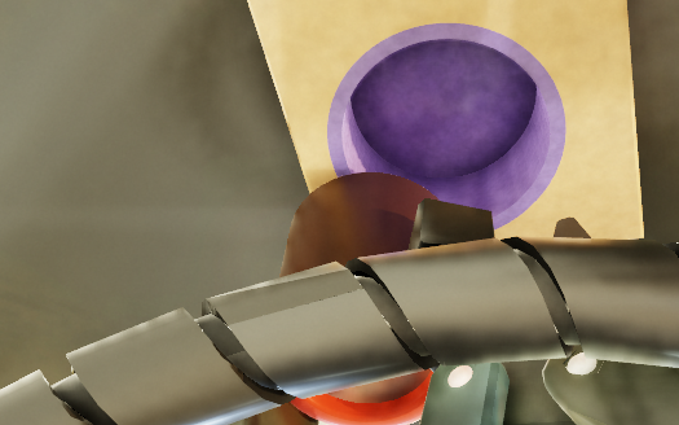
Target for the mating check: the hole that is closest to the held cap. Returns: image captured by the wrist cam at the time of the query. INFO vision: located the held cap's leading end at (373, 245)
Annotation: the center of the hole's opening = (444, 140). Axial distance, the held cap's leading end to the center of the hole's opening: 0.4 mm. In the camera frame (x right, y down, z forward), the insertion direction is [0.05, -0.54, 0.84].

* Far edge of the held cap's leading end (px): (374, 312)
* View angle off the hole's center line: 27°
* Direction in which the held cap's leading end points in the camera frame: [0.06, -0.55, 0.84]
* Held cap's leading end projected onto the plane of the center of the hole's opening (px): (373, 244)
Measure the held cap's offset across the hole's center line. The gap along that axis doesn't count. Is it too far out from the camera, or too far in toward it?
Too far out from the camera, 26.7 mm.
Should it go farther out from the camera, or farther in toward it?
Farther in toward the camera, 26.7 mm.
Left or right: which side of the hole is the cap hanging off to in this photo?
left
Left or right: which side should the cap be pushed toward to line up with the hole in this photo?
right
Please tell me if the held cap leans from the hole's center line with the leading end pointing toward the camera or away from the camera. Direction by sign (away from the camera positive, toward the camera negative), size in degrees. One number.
-1
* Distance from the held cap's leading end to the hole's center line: 30.5 mm
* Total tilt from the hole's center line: 1°
